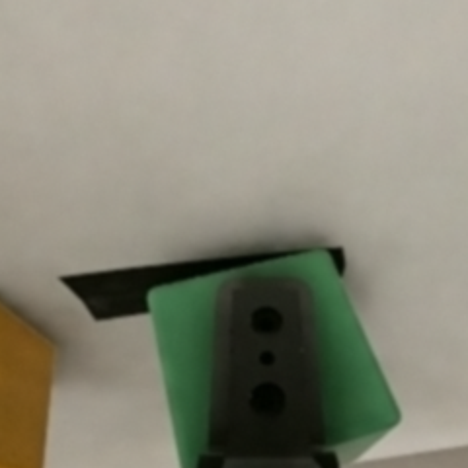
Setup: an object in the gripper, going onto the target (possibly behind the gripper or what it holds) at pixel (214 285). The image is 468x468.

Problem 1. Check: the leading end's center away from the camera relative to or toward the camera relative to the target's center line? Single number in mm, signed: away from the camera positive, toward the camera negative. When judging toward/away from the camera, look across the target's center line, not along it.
-5.9

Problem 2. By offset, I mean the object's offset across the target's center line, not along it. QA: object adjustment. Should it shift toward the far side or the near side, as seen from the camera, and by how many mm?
Far side, 5.9 mm

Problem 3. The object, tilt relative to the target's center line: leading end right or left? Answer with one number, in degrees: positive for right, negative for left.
-9

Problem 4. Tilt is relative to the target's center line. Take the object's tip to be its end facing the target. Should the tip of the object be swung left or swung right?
It should be swung right.

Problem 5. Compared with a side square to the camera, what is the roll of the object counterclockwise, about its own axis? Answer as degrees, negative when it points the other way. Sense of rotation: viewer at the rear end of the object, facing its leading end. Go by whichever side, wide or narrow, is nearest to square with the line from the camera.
-7

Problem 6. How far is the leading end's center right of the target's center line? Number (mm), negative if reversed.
7.6

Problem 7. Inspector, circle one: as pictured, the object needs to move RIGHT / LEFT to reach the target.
Left
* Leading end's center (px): (241, 308)
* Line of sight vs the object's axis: 62 degrees
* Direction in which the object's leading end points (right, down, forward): [-0.29, -0.83, 0.47]
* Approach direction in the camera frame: [-0.14, -0.87, 0.48]
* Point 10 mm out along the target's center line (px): (216, 312)
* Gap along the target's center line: 12.6 mm
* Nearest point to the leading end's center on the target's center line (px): (217, 320)
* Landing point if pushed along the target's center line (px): (237, 272)
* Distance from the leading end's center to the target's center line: 9.6 mm
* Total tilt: 9 degrees
